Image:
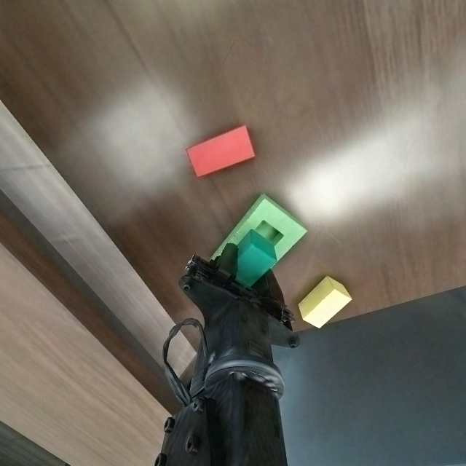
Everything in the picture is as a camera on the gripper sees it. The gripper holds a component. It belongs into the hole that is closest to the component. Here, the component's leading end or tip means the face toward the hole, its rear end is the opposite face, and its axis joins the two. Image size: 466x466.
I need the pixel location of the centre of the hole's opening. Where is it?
(256, 247)
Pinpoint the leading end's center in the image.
(244, 256)
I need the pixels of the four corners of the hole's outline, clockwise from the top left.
(263, 219), (284, 235), (250, 272), (229, 258)
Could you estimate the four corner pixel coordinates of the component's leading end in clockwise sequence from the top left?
(251, 227), (274, 243), (238, 280), (216, 267)
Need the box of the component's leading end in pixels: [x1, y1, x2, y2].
[216, 227, 274, 280]
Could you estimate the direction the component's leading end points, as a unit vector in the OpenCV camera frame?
[0.07, -0.46, 0.88]
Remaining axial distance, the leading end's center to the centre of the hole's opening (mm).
22.7 mm
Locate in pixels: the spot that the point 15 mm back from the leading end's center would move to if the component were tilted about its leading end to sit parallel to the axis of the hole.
(244, 264)
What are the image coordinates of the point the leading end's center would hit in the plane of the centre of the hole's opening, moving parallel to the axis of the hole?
(244, 246)
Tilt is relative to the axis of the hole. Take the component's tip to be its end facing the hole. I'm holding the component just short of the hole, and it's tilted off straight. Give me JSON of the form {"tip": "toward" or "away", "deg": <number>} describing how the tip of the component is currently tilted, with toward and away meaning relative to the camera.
{"tip": "toward", "deg": 4}
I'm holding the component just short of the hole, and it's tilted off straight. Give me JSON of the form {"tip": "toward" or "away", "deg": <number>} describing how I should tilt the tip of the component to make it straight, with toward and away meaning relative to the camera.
{"tip": "away", "deg": 4}
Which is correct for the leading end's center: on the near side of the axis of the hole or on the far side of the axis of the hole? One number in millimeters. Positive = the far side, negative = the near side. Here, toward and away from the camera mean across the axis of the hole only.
-1.7
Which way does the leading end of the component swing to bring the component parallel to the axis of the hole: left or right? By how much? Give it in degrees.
1° left
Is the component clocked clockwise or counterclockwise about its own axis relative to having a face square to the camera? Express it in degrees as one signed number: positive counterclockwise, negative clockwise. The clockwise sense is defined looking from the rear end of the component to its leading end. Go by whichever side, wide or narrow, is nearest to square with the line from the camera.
-35
